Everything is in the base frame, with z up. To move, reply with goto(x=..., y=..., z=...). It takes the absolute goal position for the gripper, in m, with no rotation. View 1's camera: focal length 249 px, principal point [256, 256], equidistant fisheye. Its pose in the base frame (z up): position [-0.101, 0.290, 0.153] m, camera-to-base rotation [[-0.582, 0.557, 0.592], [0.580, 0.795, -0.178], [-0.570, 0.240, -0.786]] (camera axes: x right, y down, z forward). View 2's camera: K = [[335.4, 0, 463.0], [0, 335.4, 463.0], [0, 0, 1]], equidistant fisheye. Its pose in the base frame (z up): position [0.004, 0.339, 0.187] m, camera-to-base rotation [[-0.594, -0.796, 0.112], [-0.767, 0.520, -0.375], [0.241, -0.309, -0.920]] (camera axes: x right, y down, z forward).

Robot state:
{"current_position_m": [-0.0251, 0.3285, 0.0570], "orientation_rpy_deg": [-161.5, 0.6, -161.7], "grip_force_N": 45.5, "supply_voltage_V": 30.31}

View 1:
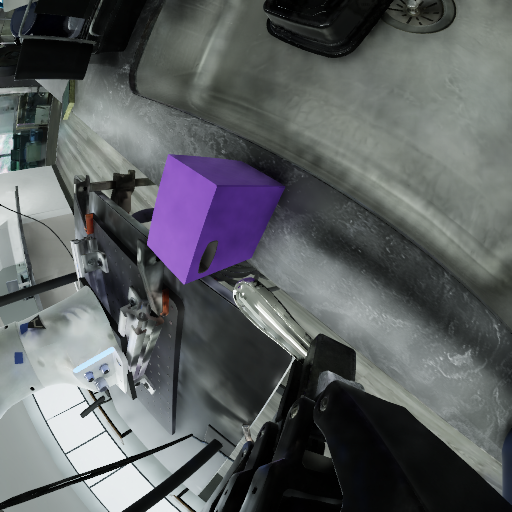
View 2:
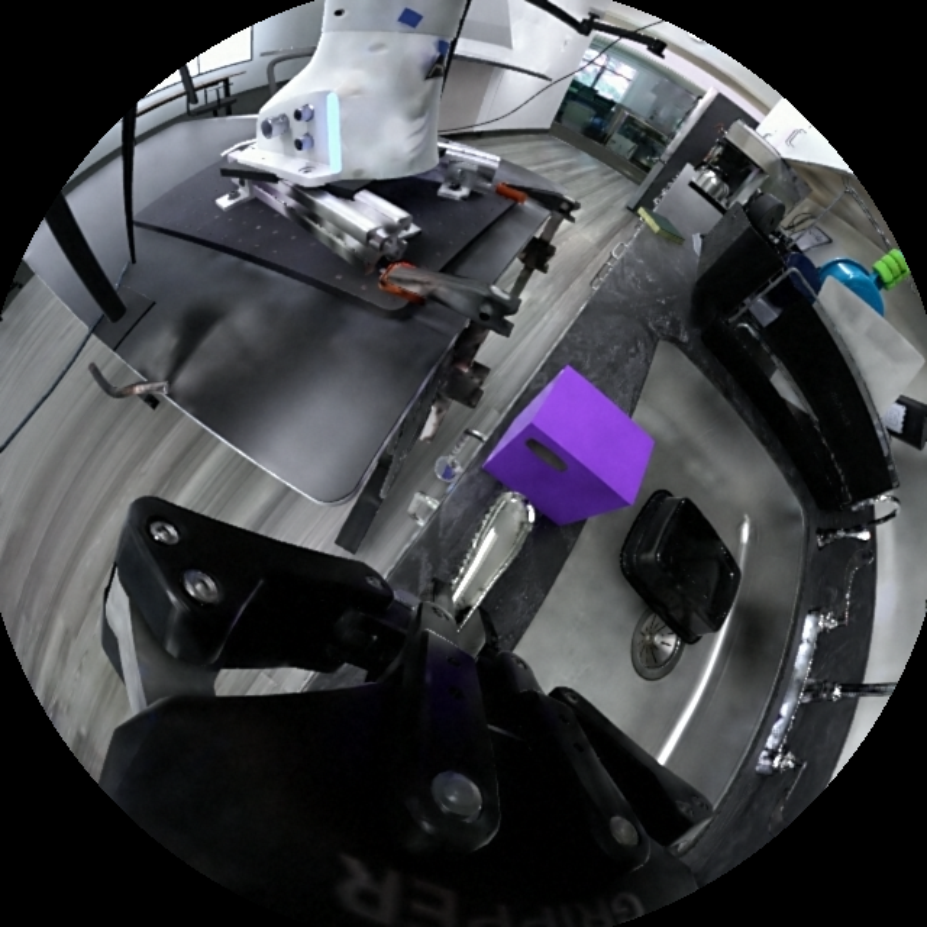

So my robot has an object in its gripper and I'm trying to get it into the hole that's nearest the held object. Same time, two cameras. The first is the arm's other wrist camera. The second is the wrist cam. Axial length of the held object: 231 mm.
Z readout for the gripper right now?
0.0570 m

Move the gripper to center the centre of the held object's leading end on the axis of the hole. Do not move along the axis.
goto(x=-0.0249, y=0.3286, z=0.0567)
